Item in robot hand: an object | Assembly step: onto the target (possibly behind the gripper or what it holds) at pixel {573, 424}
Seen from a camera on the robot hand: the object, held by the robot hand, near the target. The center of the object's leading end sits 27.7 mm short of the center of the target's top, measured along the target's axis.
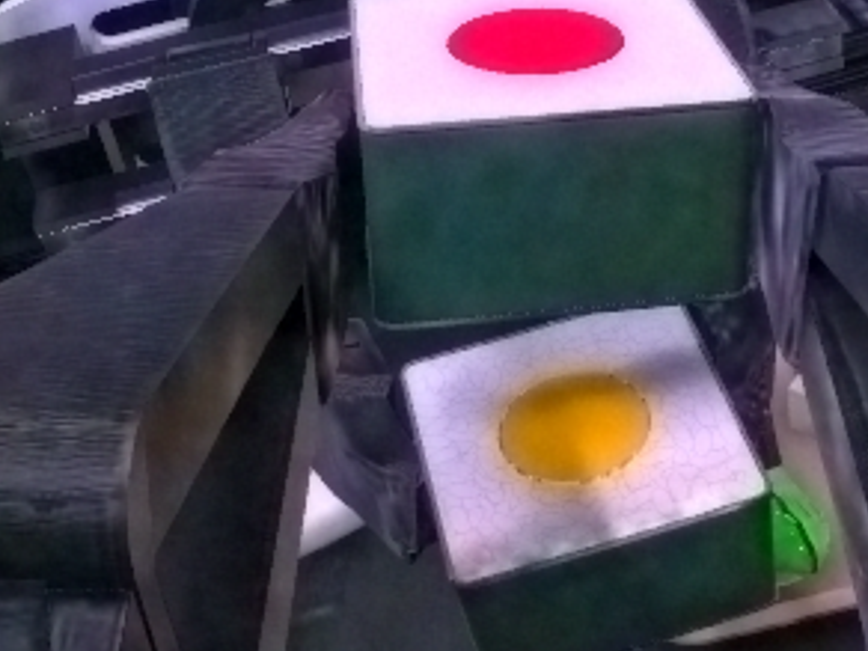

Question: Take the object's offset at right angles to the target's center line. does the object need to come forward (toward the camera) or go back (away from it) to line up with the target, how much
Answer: forward, 4 mm
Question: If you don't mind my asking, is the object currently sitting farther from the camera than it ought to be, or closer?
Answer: farther
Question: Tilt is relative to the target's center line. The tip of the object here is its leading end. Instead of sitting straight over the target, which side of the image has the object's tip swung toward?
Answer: Left
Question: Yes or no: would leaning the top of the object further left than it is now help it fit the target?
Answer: yes
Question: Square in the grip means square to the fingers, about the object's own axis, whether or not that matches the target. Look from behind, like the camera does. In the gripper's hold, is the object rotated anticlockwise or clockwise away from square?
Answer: It's rotated anticlockwise by 7 degrees.
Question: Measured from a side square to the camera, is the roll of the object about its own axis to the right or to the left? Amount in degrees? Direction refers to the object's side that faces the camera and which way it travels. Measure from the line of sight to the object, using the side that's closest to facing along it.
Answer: 8° right
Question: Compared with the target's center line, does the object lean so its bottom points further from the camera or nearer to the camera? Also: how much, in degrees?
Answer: 9° nearer
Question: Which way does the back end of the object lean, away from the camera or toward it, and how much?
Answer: Away from the camera, 9 degrees.
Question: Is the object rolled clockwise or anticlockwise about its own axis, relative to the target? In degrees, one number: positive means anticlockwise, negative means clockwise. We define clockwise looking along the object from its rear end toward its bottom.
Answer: -5
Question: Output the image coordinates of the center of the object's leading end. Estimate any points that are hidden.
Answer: (539, 226)
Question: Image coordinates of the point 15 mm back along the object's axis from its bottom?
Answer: (537, 100)
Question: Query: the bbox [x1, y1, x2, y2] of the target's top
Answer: [393, 282, 780, 589]
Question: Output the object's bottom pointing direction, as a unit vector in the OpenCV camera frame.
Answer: [0.03, 0.91, 0.41]
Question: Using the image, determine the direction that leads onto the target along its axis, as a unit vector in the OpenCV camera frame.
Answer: [0.17, 0.82, 0.55]
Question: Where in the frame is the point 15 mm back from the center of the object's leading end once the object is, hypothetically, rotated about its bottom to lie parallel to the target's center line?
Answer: (517, 114)
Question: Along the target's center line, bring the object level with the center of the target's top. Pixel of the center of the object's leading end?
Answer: (573, 402)
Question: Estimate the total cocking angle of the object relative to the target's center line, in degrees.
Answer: 13
